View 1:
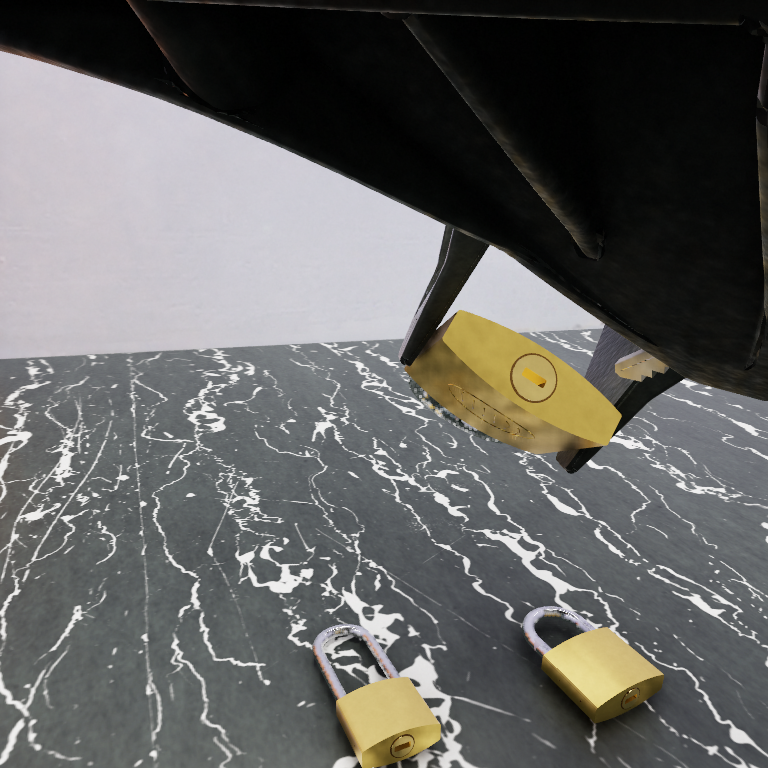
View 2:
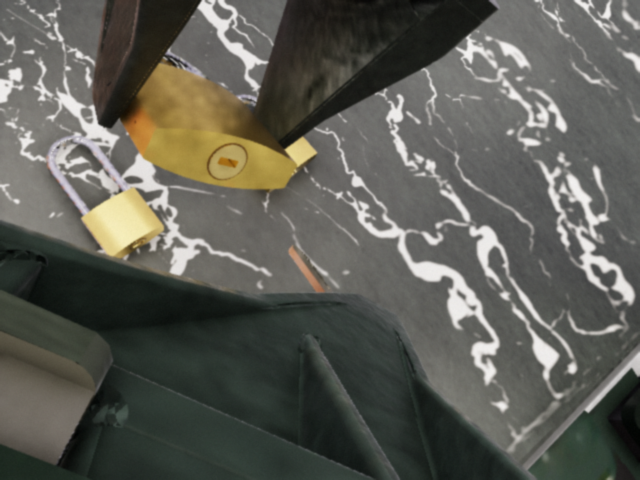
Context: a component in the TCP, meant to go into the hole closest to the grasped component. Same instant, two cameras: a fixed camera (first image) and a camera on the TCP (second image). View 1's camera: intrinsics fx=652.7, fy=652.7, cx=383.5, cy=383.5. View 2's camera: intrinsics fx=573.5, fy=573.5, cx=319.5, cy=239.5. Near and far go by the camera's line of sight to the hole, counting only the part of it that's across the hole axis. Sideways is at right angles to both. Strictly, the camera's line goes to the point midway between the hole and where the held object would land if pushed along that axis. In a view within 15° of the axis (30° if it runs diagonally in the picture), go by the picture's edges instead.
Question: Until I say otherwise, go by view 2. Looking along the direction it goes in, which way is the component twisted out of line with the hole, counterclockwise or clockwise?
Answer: It's twisted 11° clockwise out of line.
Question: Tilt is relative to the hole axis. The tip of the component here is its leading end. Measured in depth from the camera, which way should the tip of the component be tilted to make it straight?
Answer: Toward the camera
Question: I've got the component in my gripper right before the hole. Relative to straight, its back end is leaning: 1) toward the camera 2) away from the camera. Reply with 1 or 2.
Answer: 1
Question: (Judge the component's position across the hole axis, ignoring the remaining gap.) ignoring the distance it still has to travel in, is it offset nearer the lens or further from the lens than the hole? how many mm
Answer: further from the lens, 4.5 mm
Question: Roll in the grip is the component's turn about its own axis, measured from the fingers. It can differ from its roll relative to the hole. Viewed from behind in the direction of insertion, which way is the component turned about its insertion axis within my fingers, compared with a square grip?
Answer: Clockwise
